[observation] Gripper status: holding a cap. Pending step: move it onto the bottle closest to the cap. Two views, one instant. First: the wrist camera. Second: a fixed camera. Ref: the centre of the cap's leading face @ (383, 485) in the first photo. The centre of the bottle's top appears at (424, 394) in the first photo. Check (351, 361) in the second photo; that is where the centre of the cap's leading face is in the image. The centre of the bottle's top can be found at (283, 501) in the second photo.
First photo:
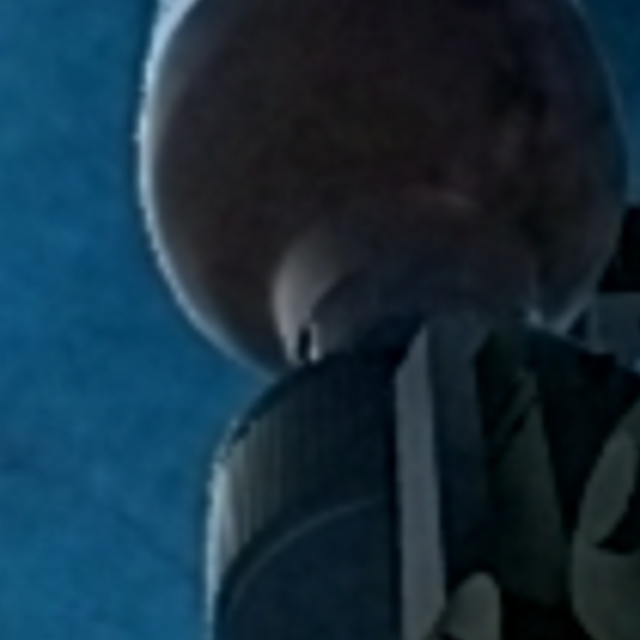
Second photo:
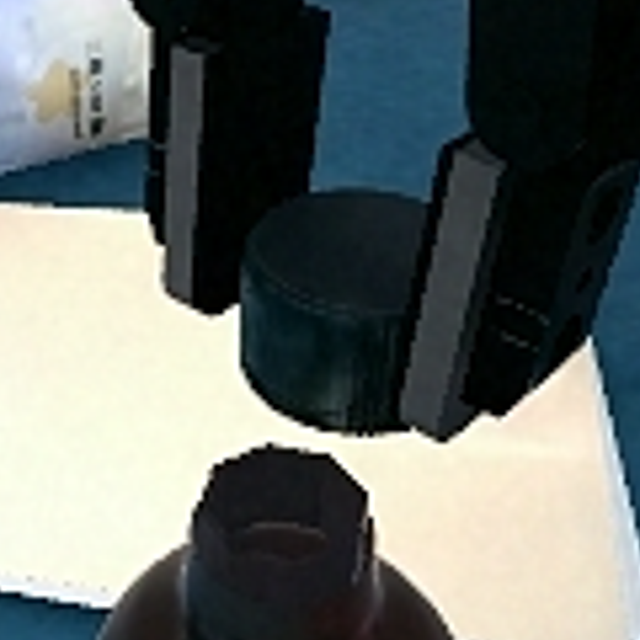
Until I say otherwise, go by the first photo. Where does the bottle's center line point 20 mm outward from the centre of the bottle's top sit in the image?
(447, 525)
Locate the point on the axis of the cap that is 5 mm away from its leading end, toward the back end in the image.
(387, 523)
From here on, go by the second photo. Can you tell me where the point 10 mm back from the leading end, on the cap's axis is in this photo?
(357, 301)
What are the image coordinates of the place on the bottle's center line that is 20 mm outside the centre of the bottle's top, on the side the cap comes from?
(288, 397)
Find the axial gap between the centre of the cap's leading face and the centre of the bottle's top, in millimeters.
22.7 mm
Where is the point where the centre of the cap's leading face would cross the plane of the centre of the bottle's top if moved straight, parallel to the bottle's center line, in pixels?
(341, 481)
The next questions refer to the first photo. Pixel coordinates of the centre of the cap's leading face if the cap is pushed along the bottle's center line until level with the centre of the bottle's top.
(365, 339)
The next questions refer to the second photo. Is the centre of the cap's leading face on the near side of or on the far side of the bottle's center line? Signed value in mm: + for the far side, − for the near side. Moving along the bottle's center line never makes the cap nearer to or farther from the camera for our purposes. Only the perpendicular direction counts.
5.1
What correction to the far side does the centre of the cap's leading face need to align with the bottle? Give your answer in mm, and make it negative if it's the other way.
-5.1
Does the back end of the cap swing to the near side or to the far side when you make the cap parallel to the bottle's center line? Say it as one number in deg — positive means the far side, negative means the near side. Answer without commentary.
-1
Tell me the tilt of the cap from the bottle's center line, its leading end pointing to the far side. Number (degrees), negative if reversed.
-1
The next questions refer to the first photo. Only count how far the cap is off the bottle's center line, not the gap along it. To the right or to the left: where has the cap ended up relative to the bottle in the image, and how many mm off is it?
To the left, 5.1 mm
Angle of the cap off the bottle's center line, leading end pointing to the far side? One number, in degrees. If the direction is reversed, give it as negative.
1
